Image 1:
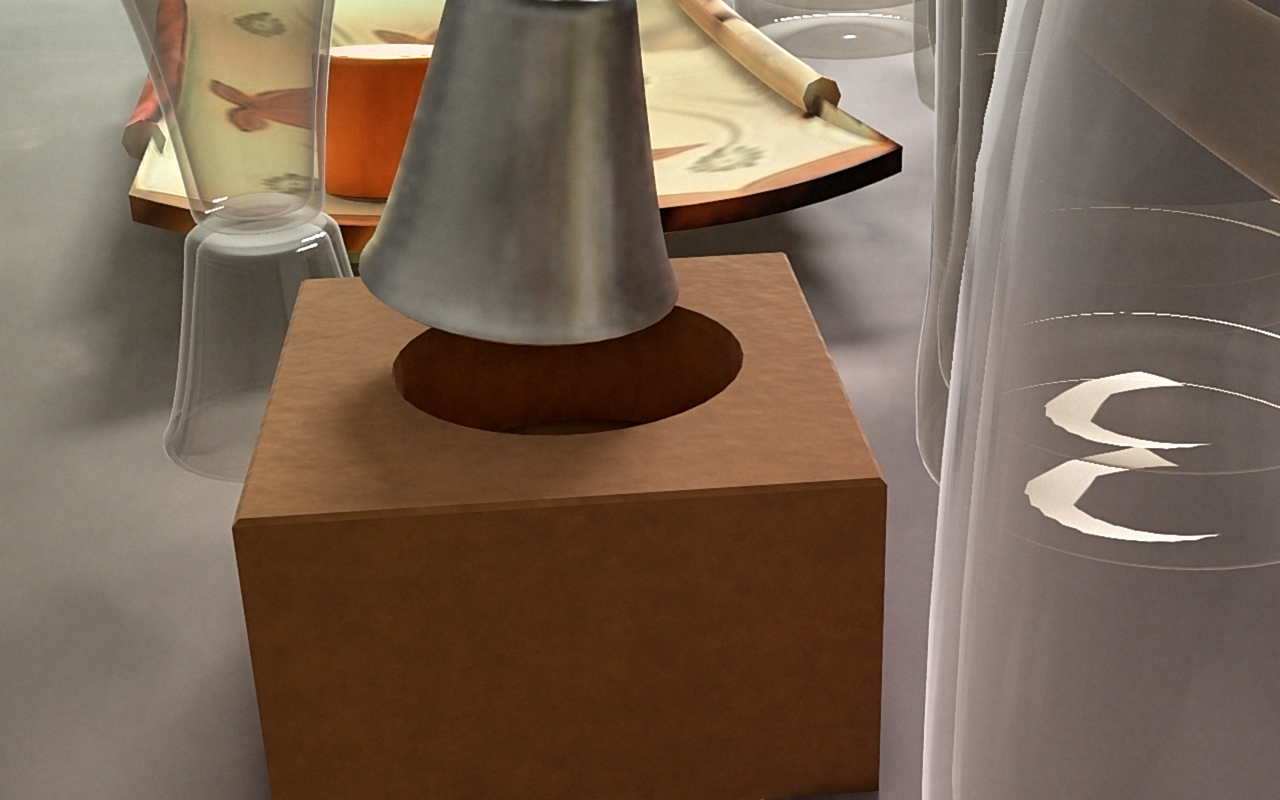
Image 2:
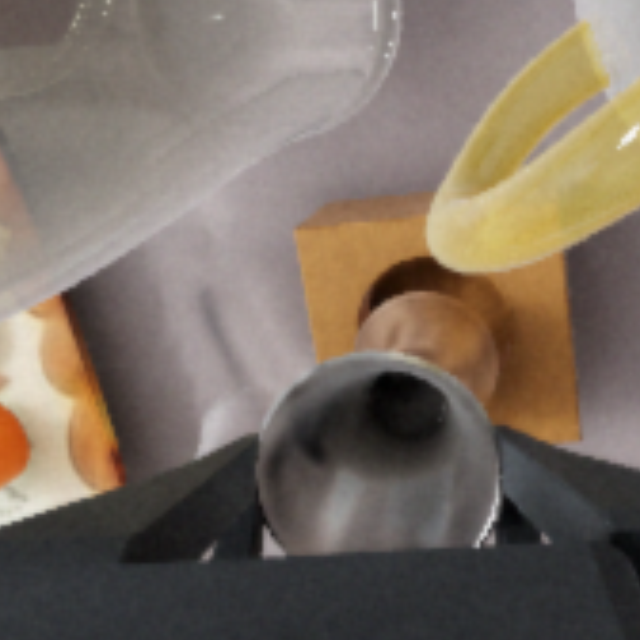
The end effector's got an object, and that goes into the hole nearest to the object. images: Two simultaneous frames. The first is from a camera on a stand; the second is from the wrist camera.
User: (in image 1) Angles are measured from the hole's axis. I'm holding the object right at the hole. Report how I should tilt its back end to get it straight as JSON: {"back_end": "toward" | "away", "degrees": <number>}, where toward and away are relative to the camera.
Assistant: {"back_end": "away", "degrees": 3.2}

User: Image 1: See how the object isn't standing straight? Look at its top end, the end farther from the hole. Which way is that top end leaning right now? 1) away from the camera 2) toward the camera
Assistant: 2

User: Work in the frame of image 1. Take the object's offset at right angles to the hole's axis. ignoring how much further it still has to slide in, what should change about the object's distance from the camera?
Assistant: make it closer

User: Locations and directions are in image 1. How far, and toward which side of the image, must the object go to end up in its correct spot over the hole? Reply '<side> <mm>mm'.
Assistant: right 5mm

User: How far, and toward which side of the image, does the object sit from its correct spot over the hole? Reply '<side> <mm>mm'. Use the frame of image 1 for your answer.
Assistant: left 5mm

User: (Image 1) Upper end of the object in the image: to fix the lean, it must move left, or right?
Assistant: left

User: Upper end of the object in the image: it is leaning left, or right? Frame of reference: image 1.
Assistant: right

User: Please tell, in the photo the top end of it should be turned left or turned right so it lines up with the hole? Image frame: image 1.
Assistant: left
